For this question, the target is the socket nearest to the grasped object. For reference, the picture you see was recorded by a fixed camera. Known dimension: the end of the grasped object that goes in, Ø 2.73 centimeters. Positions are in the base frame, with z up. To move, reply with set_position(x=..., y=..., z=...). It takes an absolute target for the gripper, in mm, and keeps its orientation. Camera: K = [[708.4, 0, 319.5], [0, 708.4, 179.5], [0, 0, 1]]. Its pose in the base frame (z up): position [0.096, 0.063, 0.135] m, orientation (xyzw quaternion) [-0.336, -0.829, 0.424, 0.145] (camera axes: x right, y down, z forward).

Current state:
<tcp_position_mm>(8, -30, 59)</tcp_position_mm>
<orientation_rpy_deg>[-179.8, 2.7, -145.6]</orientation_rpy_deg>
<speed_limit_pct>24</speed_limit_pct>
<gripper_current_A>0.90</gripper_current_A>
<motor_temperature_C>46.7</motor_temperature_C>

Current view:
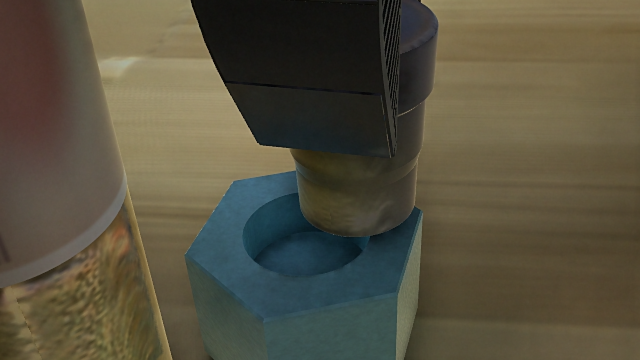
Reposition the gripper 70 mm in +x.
set_position(x=78, y=-30, z=59)
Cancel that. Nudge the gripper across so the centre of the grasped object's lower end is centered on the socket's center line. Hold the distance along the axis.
set_position(x=23, y=-31, z=59)
